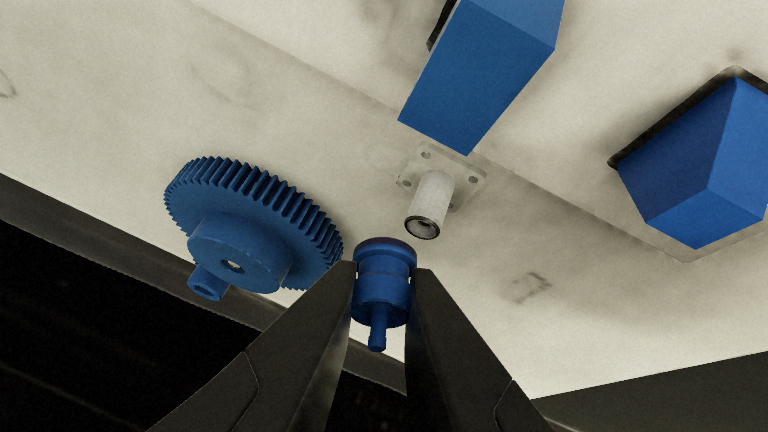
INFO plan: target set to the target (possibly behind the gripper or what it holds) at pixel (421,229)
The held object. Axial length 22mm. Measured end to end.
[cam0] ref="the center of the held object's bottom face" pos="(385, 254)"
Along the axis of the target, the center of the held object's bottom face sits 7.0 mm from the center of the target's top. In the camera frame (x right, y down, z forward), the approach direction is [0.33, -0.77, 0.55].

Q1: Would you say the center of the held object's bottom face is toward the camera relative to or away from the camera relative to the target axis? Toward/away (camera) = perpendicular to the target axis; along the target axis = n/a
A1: Away
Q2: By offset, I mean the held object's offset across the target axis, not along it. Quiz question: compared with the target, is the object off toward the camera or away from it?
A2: Away from it
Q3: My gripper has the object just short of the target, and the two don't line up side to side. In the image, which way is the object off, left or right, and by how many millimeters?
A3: Left, 5.5 mm
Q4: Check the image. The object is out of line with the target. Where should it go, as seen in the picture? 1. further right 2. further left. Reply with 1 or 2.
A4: 1
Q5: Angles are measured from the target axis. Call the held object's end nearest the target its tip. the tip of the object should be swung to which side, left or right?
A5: right
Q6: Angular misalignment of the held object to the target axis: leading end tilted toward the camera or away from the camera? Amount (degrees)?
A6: 5° away
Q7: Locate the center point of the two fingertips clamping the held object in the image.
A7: (388, 275)
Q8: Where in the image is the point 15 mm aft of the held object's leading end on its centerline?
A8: (379, 315)
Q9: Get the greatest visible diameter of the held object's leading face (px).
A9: 64
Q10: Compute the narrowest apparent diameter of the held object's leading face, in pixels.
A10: 35
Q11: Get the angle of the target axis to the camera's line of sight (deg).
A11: 56
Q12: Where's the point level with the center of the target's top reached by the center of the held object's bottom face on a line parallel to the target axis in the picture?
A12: (395, 230)
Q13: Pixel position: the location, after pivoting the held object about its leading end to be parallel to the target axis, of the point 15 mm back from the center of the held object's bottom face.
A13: (361, 313)
